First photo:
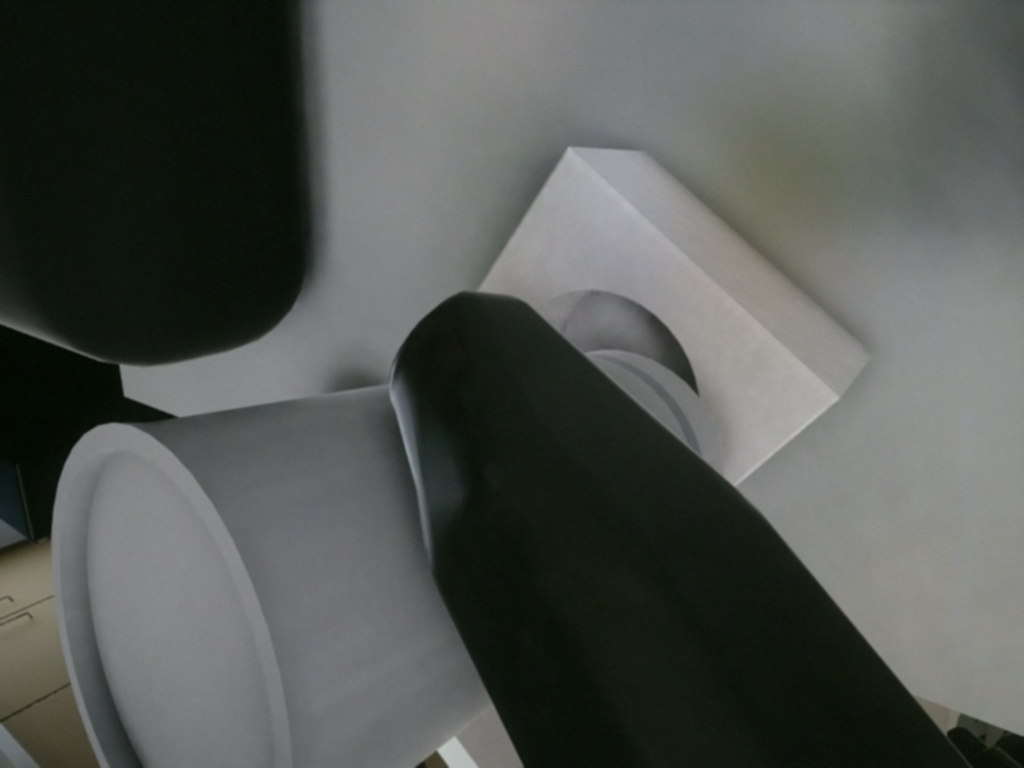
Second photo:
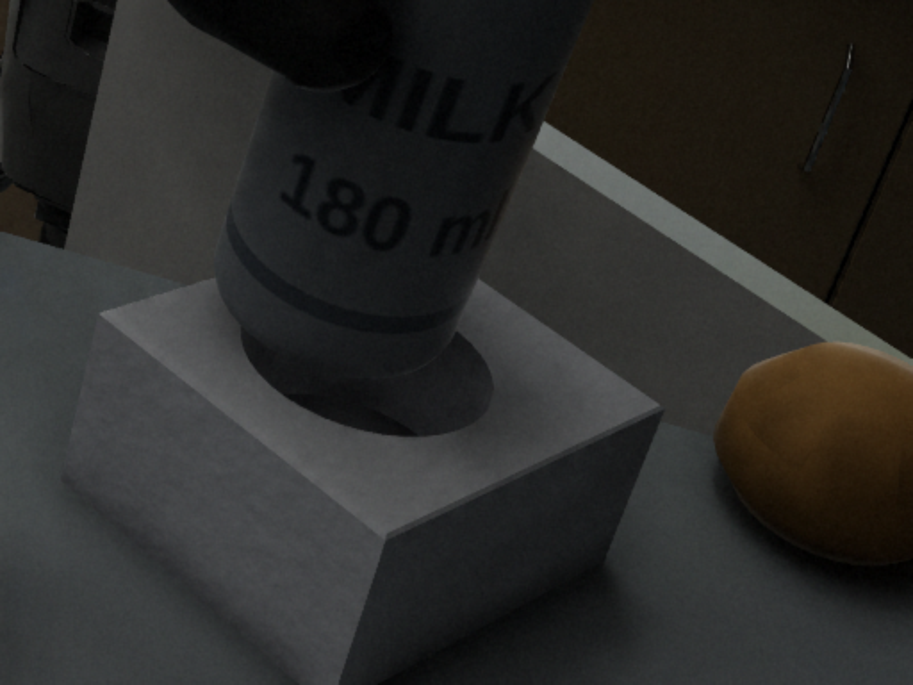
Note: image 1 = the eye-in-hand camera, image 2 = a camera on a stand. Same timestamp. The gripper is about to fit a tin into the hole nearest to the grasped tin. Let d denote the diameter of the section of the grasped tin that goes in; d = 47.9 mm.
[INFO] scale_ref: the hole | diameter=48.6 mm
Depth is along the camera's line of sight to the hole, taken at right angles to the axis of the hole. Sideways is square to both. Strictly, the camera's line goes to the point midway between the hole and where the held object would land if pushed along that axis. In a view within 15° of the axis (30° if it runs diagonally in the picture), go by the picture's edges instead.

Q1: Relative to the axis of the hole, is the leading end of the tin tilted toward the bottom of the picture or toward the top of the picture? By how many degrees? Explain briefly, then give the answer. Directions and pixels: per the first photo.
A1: Leading end at (620, 459)
50 mm back along its center line: (469, 523)
If it were straight, that would be at (480, 561)
The difference has a component of 38.2 px toward the top of the picture
At about 6.35 px/mm, that's 38.2 / 6.35 = 6.0 mm
Its rear end leans asin(6.0 / 50) = 7° that way, so its leading end points toward the bottom of the picture
Answer: 7° down

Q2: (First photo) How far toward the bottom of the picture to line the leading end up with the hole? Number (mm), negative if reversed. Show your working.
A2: Leading end at (620, 459), hole at (594, 398)
Gap along the axis ≈ 4.4 mm
Pushed straight in, it lands at (629, 452)
Its miss has a component of 65.0 px toward the bottom of the picture
Scale that way ≈ 4.52 px/mm
Offset = 65.0 / 4.52 = 14.4 mm
Answer: -14.4

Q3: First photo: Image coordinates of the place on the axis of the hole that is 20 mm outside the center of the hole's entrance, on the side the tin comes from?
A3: (546, 423)

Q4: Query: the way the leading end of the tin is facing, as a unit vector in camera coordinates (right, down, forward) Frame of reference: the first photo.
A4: [0.61, -0.12, 0.79]

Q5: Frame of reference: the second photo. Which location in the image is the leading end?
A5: (333, 296)

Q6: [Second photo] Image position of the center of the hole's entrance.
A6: (368, 357)

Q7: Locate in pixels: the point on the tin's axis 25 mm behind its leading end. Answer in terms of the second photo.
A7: (371, 193)

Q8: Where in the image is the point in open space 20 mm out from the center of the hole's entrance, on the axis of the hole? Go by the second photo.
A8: (396, 268)

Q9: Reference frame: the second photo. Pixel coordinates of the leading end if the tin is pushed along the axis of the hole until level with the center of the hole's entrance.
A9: (328, 315)

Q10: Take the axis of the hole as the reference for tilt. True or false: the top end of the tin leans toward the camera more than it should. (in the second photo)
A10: True

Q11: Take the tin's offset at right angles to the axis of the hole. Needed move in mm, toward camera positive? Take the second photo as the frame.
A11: 10.7 mm

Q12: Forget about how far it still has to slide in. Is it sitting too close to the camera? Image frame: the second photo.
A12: No

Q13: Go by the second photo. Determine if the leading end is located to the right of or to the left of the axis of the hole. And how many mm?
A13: 9.7 mm left

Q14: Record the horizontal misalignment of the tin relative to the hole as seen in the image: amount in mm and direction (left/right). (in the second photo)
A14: 9.7 mm left
